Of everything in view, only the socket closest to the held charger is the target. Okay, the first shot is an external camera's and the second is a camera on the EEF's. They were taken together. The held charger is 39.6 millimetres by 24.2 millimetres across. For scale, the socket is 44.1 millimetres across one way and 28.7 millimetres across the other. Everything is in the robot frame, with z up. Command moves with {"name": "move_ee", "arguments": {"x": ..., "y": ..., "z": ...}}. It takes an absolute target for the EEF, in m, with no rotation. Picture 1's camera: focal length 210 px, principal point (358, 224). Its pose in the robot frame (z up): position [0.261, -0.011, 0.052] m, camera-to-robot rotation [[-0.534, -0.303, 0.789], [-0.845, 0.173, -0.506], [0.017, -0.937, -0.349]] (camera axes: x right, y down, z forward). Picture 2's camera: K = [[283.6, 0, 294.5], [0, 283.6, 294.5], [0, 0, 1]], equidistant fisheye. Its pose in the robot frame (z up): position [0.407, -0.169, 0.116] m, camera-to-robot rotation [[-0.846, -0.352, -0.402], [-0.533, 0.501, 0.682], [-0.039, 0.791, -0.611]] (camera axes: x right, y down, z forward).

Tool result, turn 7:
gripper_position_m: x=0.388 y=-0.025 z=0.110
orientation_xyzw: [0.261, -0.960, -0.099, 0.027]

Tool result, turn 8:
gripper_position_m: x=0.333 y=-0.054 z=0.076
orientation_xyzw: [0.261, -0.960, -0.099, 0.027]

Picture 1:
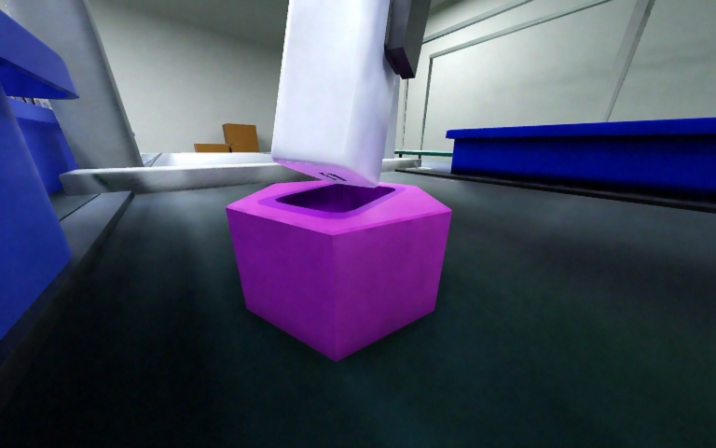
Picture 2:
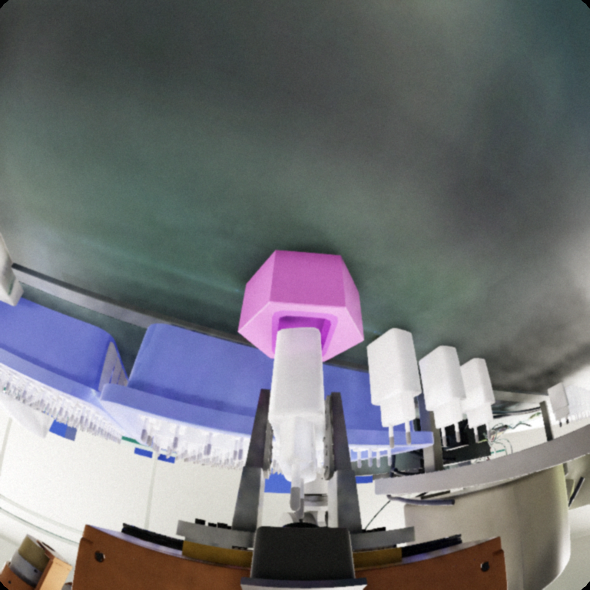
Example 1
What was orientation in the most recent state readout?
[0.261, -0.960, -0.099, 0.027]
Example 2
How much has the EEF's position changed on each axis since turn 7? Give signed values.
x=-0.055 y=-0.029 z=-0.034
